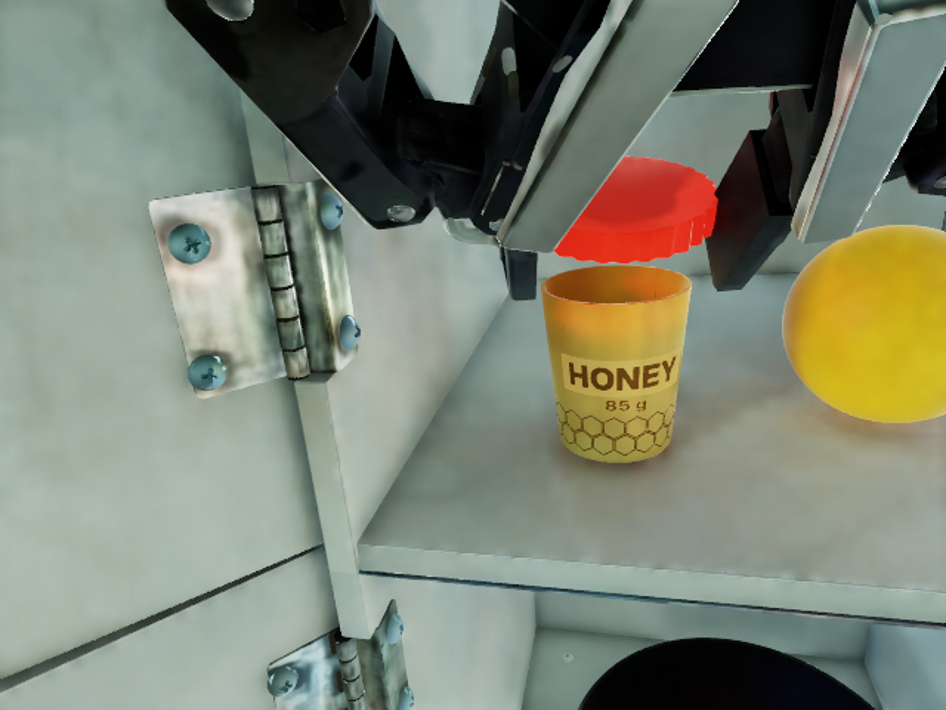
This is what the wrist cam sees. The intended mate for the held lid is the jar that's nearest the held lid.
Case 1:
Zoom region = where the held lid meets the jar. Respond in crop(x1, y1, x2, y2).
crop(450, 80, 810, 440)
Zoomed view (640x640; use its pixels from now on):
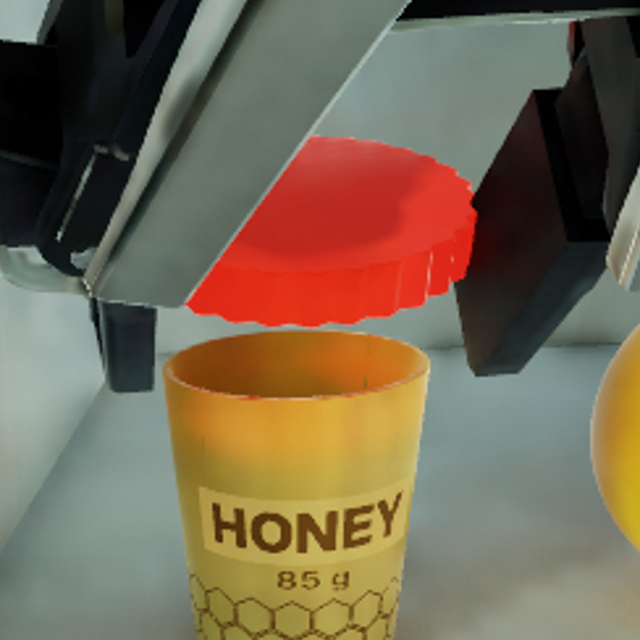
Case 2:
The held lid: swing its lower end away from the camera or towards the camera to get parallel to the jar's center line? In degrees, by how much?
towards, 15°
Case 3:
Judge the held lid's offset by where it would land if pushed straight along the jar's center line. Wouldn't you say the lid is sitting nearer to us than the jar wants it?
Yes
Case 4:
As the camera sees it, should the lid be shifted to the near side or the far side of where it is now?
the far side
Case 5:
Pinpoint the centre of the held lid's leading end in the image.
(293, 246)
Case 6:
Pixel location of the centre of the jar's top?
(292, 361)
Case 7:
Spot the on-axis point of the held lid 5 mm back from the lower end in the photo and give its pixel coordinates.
(295, 214)
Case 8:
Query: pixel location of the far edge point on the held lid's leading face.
(295, 179)
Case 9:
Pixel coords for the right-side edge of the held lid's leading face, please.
(472, 245)
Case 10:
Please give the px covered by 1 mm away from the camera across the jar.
1.6
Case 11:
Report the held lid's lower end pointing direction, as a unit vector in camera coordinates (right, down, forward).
[0.08, 0.80, 0.59]
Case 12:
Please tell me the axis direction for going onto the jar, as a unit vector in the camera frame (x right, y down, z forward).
[0.08, 0.93, 0.36]
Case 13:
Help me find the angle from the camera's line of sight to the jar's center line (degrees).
75°
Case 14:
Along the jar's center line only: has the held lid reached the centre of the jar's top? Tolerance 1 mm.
no
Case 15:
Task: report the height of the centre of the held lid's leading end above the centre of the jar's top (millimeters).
24 mm
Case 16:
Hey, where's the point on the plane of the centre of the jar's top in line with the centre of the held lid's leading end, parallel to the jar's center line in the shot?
(293, 400)
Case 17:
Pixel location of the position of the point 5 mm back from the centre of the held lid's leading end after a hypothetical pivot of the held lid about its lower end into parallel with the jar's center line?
(293, 211)
